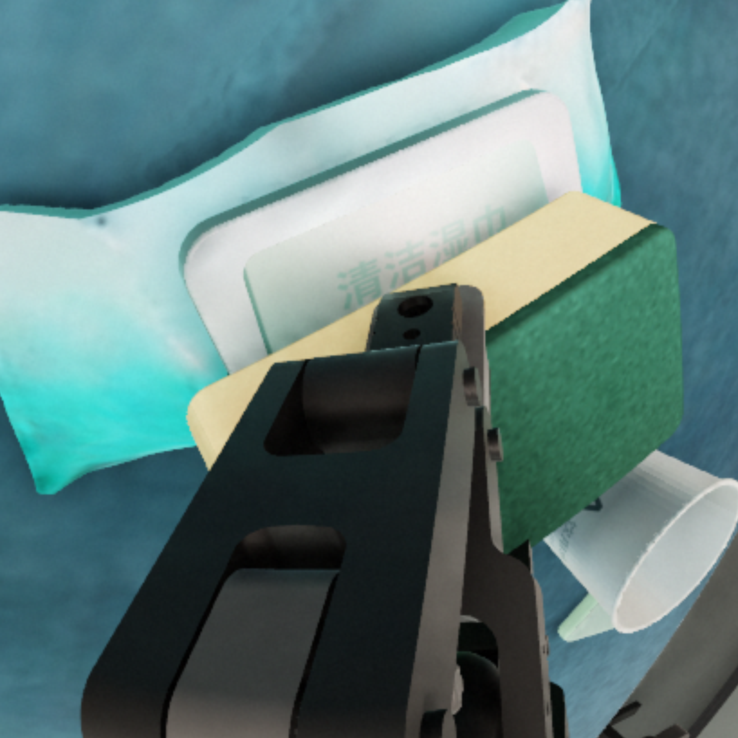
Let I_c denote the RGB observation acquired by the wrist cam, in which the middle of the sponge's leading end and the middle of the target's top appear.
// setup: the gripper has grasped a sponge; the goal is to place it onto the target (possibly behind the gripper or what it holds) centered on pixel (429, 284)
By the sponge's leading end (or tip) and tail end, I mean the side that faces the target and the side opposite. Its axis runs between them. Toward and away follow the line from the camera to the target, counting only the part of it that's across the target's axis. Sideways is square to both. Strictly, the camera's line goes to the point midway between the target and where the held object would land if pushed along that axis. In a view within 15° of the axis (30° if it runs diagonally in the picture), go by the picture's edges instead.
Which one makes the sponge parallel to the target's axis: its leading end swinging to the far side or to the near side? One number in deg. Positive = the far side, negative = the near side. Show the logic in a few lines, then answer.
If it were straight, the sponge would be seen about 46° from end-on
It's seen about 46° from end-on
Its tail end leans 46 - 46 = 0°
Answer: 0
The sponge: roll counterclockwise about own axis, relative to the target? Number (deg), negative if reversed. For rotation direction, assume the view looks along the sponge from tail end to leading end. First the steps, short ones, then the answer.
Across its leading end, its midline runs from [235, 503] to [594, 289]
Matched to the target, that would run from [232, 499] to [594, 294]
So it's rolled about 2° counterclockwise
Answer: 2
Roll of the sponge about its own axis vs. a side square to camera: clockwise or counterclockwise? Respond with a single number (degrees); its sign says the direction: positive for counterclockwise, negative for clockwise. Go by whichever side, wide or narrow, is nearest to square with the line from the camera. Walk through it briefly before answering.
Across its leading end, its midline runs from [235, 503] to [594, 289]
Square to the camera, that would run from [282, 546] to [574, 233]
So it's rolled about 22° clockwise
Answer: -22
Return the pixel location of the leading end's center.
[433, 394]
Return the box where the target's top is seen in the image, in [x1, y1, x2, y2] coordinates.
[171, 78, 597, 487]
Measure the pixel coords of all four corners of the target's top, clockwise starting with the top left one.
[171, 247], [569, 78], [597, 301], [280, 487]
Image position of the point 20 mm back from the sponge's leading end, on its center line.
[482, 437]
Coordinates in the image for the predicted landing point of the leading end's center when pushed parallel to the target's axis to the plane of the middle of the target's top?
[409, 373]
